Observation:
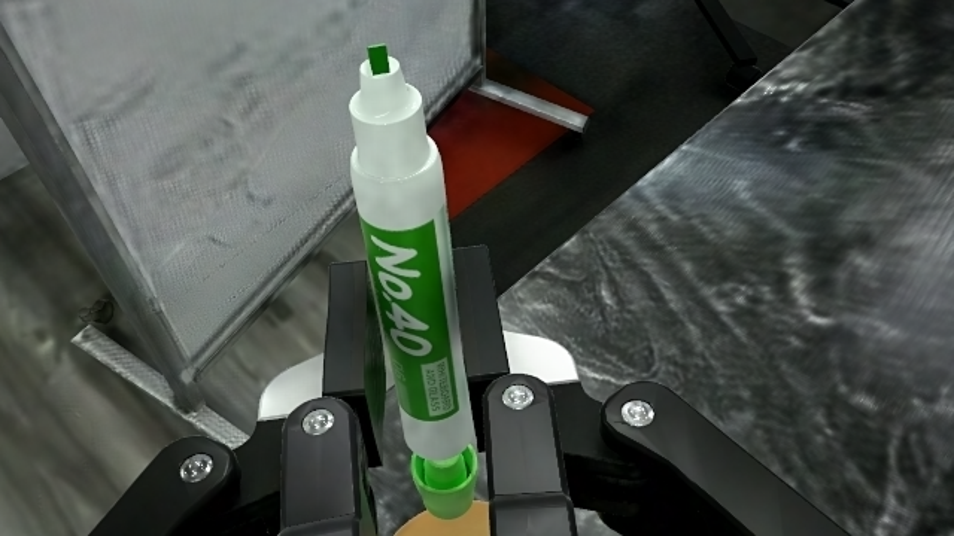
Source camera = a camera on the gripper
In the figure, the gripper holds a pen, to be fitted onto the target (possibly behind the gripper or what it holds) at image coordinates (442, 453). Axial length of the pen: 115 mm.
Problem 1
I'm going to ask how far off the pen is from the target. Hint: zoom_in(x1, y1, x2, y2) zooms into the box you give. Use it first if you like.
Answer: zoom_in(370, 360, 520, 510)
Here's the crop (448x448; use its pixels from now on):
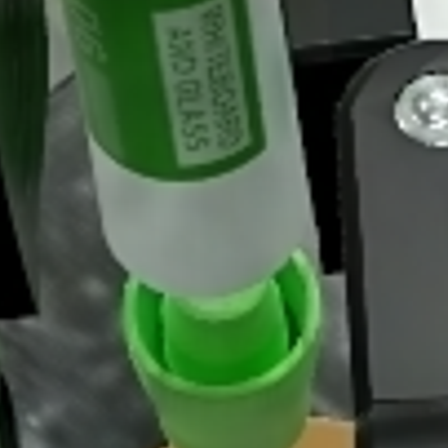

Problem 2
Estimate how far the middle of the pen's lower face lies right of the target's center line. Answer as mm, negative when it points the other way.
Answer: -0.1

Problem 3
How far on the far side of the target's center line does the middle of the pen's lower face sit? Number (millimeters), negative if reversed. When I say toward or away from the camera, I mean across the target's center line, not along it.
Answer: -0.6

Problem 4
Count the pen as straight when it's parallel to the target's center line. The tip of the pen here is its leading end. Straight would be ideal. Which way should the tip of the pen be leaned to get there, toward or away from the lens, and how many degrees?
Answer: Away from the lens, 4°
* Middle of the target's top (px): (217, 278)
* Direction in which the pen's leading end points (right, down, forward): [0.05, 0.68, 0.73]
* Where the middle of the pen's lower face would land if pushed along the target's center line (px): (217, 285)
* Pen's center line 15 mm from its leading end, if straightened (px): (196, 124)
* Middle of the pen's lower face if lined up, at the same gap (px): (207, 201)
